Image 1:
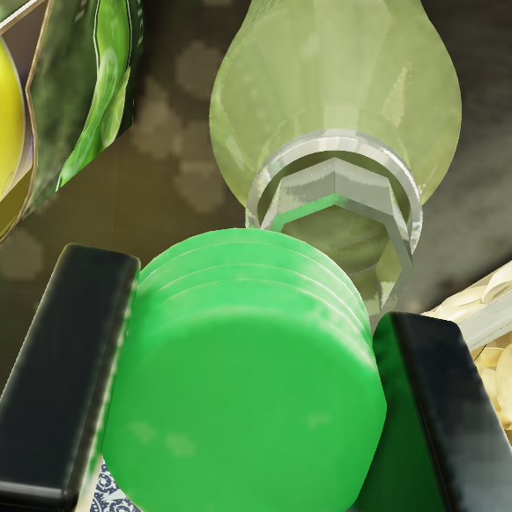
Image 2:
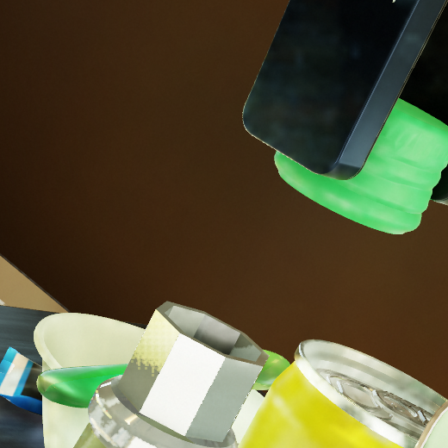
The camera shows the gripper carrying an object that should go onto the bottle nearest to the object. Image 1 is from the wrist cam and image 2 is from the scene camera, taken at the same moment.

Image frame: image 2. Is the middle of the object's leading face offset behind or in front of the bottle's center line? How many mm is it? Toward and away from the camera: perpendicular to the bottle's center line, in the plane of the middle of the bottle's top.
behind, 6 mm
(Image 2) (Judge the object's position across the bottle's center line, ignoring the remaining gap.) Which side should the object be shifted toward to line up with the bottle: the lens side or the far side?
the lens side
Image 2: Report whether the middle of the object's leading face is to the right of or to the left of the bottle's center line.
right
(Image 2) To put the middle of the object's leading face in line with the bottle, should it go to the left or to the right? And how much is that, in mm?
left, 8 mm
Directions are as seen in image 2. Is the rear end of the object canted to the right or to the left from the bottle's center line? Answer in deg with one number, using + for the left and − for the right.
3
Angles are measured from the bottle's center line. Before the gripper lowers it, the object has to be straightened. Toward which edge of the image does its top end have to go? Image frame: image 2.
Right
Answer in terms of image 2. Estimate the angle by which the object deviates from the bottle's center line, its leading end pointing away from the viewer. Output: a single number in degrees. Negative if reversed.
4
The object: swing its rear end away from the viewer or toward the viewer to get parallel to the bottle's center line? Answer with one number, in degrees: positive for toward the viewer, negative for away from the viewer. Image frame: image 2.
-4
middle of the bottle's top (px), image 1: (332, 268)
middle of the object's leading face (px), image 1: (241, 337)
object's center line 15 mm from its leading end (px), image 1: (241, 420)
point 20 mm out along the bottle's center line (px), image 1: (332, 343)
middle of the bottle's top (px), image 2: (214, 333)
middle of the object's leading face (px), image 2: (341, 201)
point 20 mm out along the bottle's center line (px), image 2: (270, 225)
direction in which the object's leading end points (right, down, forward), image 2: [-0.44, 0.85, 0.29]
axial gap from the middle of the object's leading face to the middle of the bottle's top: 28 mm
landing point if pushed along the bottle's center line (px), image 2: (263, 348)
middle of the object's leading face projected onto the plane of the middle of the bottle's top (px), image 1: (260, 233)
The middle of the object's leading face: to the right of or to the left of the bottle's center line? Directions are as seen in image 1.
left
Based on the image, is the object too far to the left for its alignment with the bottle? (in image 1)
Yes
